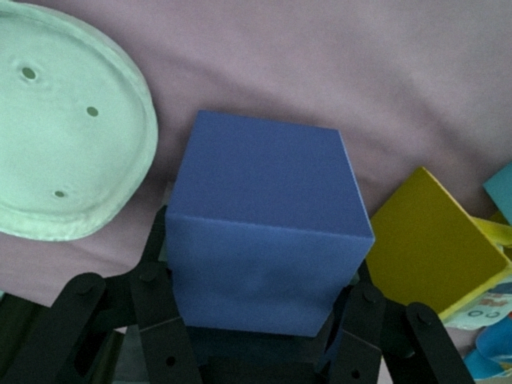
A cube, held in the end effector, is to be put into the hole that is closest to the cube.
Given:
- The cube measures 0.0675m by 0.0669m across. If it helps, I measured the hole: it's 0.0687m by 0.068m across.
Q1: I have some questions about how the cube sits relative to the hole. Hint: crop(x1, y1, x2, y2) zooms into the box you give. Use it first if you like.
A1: crop(80, 90, 350, 360)
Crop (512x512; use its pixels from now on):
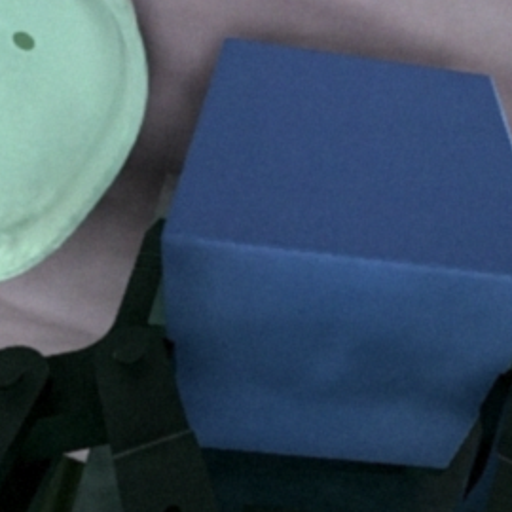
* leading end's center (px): [317, 339]
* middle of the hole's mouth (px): [312, 347]
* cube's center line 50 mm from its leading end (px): [346, 212]
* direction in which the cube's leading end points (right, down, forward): [-0.15, 0.74, 0.66]
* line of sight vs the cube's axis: 35°
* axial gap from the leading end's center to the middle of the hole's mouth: 5.1 mm
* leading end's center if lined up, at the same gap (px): [314, 337]
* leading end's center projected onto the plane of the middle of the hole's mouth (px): [315, 348]
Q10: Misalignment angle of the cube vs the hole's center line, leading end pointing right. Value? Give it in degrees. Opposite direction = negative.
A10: -1
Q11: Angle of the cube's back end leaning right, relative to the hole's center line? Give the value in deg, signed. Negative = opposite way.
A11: 1
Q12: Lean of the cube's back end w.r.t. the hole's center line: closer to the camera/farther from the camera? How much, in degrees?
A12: farther, 3°
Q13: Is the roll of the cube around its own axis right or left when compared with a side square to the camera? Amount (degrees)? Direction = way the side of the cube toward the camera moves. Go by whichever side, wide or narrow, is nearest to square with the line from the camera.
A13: right, 9°
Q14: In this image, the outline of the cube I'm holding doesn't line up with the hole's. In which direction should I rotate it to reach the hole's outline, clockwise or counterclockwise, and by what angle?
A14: Counterclockwise, 2°.
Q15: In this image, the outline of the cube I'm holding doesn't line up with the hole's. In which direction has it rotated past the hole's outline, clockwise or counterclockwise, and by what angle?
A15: Clockwise, 2°.
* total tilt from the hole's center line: 4°
